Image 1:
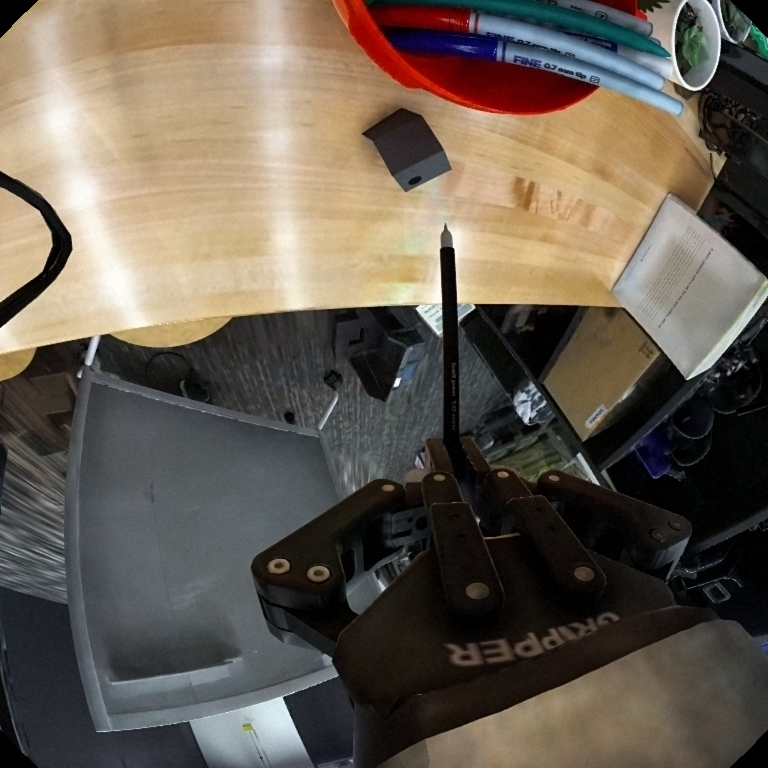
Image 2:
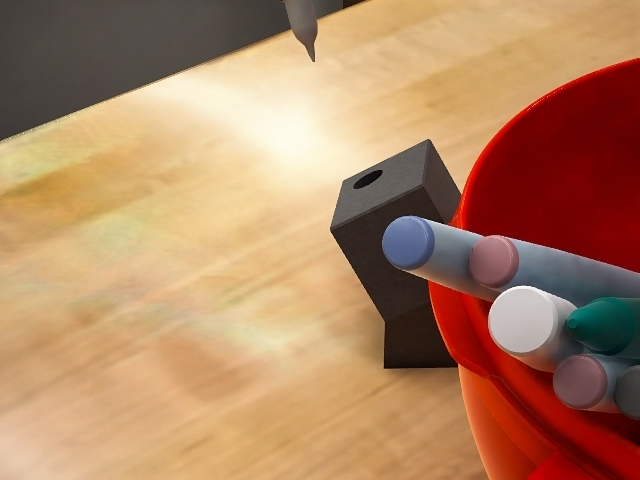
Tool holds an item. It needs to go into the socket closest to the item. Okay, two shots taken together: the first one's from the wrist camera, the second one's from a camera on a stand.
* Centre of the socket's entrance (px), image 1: [415, 180]
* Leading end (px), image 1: [445, 223]
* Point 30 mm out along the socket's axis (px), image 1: [439, 225]
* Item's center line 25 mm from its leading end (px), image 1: [448, 268]
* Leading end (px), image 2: [313, 61]
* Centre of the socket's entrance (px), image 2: [367, 179]
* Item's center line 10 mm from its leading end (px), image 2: [302, 19]
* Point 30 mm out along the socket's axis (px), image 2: [304, 71]
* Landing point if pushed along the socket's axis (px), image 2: [381, 178]
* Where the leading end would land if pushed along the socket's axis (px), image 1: [419, 174]

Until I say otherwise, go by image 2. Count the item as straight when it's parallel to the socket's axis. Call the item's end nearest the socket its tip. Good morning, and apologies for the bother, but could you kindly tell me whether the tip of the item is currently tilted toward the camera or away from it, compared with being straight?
Toward

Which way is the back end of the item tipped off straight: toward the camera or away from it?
The back end is tipped away from the camera.

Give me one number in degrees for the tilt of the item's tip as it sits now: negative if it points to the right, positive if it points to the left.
+15°

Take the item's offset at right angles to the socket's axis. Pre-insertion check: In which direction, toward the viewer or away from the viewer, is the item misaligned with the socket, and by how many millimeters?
Toward the viewer, 5 mm

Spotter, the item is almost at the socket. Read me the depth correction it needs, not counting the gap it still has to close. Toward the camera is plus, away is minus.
-5 mm
